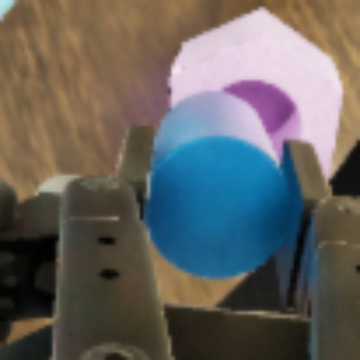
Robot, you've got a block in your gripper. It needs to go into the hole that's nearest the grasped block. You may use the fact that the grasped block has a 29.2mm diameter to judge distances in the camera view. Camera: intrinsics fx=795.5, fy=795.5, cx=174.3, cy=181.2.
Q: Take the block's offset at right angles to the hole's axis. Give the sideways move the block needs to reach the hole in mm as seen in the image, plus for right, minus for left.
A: +10 mm
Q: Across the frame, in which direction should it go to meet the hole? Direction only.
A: right
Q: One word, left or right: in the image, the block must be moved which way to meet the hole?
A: right
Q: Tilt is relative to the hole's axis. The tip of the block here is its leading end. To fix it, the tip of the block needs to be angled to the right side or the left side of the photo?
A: It needs to be angled to the right side.
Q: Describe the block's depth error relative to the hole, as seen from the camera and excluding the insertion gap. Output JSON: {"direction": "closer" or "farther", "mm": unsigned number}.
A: {"direction": "closer", "mm": 2}
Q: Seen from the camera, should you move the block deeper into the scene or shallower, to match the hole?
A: Deeper
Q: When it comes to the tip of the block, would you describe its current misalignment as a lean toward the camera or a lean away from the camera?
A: Away
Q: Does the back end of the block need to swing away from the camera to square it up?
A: Yes
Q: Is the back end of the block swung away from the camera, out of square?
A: No
